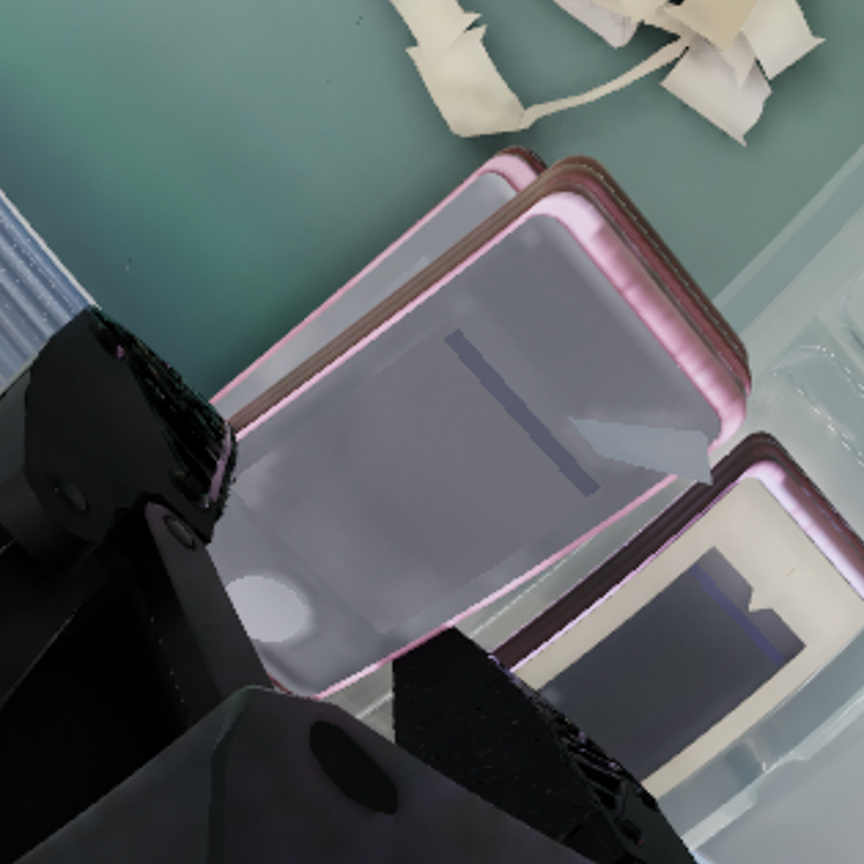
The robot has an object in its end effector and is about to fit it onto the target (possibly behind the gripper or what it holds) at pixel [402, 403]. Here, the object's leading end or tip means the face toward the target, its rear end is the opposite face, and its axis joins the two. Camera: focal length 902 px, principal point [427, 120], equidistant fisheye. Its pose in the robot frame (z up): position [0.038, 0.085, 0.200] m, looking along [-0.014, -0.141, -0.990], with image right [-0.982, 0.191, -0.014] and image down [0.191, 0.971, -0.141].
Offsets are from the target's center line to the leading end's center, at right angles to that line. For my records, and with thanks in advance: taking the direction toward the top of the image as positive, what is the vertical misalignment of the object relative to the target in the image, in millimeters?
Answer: -2.9 mm
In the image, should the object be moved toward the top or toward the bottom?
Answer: Top
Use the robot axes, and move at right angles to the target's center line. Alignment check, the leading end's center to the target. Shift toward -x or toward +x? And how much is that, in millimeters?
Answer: 5.8 mm +x
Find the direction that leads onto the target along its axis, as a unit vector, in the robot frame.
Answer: [0.00, 0.00, -1.00]
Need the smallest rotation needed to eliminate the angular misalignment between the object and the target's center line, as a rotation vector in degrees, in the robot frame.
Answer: [14, -5, 0]
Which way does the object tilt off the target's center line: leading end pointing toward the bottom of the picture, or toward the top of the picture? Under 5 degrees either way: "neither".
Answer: Up
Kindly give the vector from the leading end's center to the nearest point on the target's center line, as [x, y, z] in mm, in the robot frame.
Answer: [5.8, -4.1, 0.0]
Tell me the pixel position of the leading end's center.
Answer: [434, 438]
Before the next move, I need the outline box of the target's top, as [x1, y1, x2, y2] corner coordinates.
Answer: [138, 143, 675, 635]
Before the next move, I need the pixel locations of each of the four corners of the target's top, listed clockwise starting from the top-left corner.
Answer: [138, 447], [511, 143], [675, 340], [300, 635]
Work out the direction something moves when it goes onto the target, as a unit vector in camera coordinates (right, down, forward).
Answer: [0.01, 0.14, 0.99]
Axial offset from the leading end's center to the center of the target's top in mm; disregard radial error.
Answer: Hard to tell when looking along the axis: roughly 8 to 27 mm. A look from the side would help.
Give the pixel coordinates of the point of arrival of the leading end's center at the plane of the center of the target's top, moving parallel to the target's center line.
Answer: [435, 417]
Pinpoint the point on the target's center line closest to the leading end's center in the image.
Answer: [398, 422]
